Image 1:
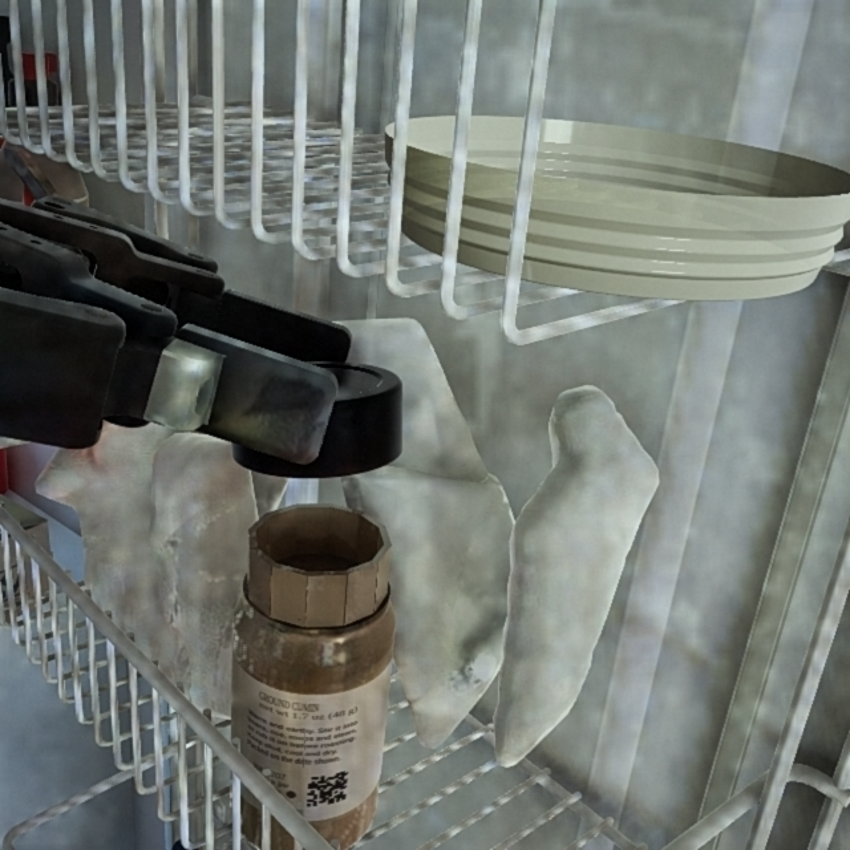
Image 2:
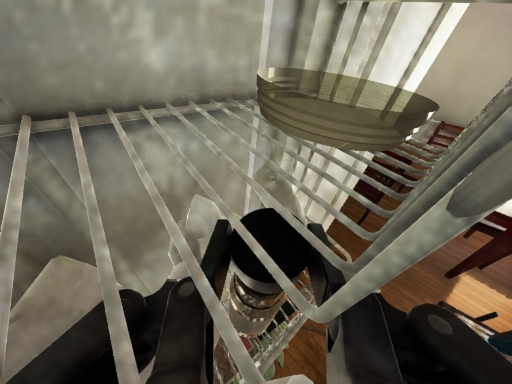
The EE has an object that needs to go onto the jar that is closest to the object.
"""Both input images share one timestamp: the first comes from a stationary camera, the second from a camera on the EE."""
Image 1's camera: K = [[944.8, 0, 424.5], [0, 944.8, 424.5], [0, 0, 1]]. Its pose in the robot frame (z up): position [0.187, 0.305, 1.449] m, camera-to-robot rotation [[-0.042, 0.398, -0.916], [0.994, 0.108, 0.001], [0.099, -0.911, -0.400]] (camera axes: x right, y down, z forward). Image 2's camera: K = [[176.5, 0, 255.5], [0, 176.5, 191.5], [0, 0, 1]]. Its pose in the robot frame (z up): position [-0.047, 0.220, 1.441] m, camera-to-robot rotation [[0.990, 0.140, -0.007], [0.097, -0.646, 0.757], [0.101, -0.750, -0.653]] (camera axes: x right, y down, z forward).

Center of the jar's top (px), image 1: (320, 536)
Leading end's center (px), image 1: (318, 449)
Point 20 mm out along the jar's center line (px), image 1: (324, 471)
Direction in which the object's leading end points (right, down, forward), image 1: [0.00, 0.96, 0.29]
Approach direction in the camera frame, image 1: [-0.10, 0.91, 0.40]
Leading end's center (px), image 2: (268, 253)
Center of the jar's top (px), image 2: (262, 270)
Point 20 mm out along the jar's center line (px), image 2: (266, 256)
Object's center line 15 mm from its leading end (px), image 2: (269, 242)
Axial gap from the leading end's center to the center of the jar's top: 26.5 mm
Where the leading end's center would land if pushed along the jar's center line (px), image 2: (263, 273)
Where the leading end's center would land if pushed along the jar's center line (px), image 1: (312, 537)
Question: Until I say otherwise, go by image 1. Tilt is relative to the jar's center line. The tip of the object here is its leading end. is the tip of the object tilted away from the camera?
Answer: no
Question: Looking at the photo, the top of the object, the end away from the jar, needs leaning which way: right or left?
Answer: right
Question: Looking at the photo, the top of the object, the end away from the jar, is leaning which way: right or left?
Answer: left
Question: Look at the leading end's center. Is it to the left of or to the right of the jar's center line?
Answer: Left
